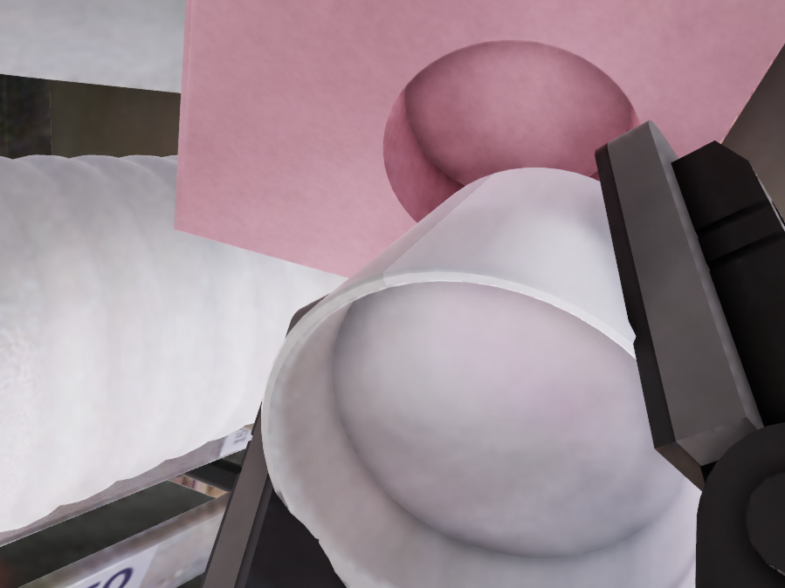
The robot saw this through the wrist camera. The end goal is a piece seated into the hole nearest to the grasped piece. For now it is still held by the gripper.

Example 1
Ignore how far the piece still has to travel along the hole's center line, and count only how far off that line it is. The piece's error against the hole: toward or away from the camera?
Away
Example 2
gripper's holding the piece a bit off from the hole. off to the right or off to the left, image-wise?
to the right
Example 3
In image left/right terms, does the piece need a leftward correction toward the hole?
Yes
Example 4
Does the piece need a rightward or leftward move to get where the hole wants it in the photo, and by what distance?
Leftward, 6.0 mm
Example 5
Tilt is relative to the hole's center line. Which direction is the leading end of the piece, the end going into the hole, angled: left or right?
right
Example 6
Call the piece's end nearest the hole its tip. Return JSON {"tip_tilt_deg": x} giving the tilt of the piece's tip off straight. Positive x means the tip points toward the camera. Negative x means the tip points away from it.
{"tip_tilt_deg": -16}
